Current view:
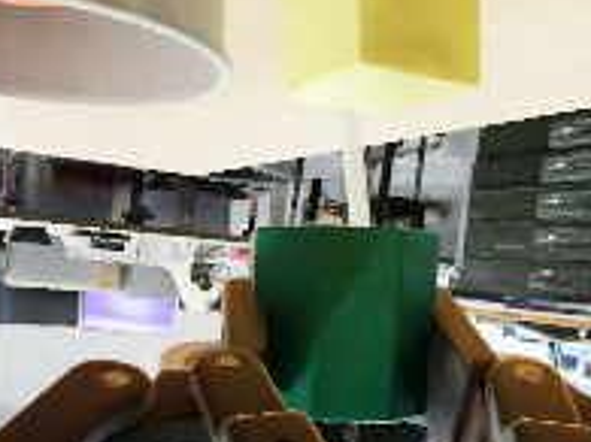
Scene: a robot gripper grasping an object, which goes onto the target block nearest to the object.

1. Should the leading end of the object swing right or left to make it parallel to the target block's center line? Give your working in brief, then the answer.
Leading end at (341, 231)
30 mm back along its center line: (334, 372)
If it were straight, that would be at (326, 371)
The difference has a component of 7.9 px right
At about 4.69 px/mm, that's 7.9 / 4.69 = 1.7 mm
Its rear end leans asin(1.7 / 30) = 3° that way, so its leading end points left
Final answer: Right

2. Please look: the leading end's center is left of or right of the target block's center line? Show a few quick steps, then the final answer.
Leading end at (341, 231), target block at (376, 95)
Gap along the axis ≈ 29.5 mm
Pushed straight on, it lands at (356, 87)
Its miss has a component of 20.2 px left
Scale that way ≈ 4.84 px/mm
Offset = 20.2 / 4.84 = 4.2 mm
Final answer: Left

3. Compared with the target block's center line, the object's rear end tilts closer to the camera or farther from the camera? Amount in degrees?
1° closer
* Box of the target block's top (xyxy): [283, 66, 483, 117]
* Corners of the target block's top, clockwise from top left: (283, 99), (361, 66), (483, 90), (387, 117)
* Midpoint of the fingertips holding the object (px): (330, 321)
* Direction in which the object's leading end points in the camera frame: [0.03, -0.99, -0.10]
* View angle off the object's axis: 86°
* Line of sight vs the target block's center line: 77°
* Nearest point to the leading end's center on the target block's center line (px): (361, 235)
